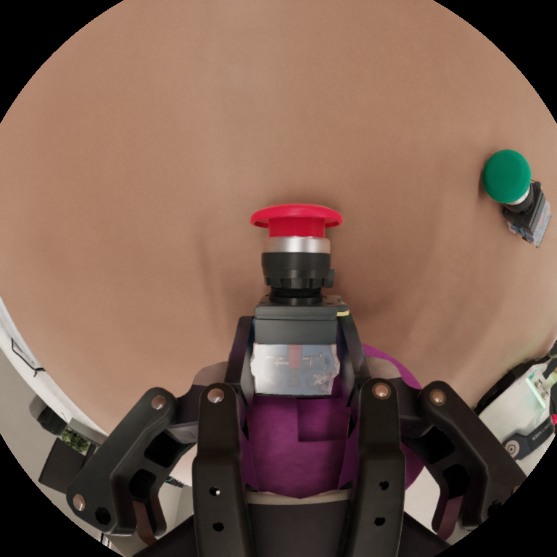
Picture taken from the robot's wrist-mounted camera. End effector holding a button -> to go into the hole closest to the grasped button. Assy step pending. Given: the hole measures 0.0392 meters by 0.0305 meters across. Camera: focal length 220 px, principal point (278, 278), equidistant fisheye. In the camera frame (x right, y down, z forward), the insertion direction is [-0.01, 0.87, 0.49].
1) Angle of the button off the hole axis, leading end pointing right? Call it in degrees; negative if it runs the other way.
8
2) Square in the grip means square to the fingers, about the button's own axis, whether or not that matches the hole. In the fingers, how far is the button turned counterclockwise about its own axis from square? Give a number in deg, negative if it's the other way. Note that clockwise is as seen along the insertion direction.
-1
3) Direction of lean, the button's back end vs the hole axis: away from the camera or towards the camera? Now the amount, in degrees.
Away, 23°
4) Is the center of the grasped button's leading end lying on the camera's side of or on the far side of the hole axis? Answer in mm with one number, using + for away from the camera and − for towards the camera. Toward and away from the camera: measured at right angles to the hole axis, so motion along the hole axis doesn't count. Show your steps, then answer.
Leading end at (293, 382), hole at (338, 410)
Gap along the axis ≈ 6.5 mm
Pushed straight in, it lands at (292, 389)
Its miss has a component of 10.3 px away from the camera
Scale that way ≈ 1.71 px/mm
Offset = 10.3 / 1.71 = 6.0 mm
=> 6.0
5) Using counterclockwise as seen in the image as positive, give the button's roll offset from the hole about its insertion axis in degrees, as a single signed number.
-3
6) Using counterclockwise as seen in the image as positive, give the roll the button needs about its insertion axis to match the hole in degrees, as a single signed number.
3
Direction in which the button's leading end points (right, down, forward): [-0.01, 1.00, 0.09]
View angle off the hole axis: 30°
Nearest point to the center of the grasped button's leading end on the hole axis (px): (341, 404)
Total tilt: 24°
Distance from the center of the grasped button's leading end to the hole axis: 25.4 mm
